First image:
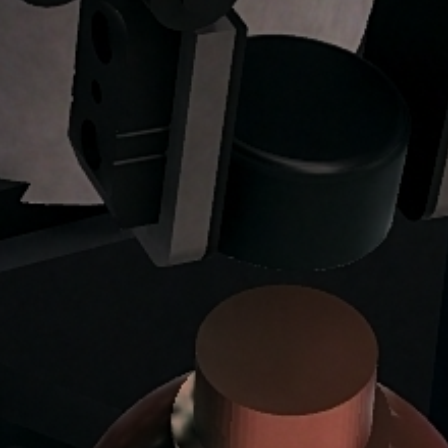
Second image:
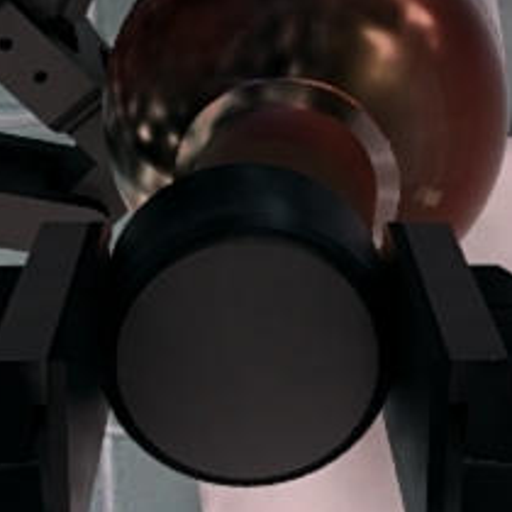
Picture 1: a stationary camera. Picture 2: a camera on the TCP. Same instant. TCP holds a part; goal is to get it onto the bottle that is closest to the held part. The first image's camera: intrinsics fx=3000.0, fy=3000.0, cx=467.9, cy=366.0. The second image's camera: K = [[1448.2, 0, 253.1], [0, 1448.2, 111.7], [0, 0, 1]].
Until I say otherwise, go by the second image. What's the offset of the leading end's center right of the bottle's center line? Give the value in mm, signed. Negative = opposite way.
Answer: -1.5
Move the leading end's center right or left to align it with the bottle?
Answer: right
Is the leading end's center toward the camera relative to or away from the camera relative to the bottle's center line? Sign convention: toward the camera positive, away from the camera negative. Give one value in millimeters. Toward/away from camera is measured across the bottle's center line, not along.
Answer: 3.8
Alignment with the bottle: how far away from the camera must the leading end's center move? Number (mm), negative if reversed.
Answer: 3.8
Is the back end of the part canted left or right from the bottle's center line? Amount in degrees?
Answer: right, 7 deg
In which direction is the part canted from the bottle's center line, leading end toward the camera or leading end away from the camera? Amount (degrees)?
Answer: away, 3 deg
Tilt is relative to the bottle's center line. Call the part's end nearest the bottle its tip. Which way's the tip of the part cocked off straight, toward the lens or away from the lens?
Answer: Away
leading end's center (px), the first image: [278, 197]
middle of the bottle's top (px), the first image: [287, 348]
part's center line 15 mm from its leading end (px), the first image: [296, 106]
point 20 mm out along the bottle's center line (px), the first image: [293, 243]
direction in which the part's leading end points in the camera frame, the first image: [-0.20, 0.74, 0.64]
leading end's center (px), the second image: [244, 292]
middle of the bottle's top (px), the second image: [274, 232]
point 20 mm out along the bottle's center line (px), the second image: [255, 304]
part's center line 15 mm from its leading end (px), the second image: [247, 356]
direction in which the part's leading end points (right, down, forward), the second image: [-0.02, -0.31, 0.95]
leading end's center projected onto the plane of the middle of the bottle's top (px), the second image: [269, 202]
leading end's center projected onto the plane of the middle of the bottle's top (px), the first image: [270, 330]
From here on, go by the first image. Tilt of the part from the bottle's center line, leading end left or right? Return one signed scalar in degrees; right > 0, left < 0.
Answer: -6
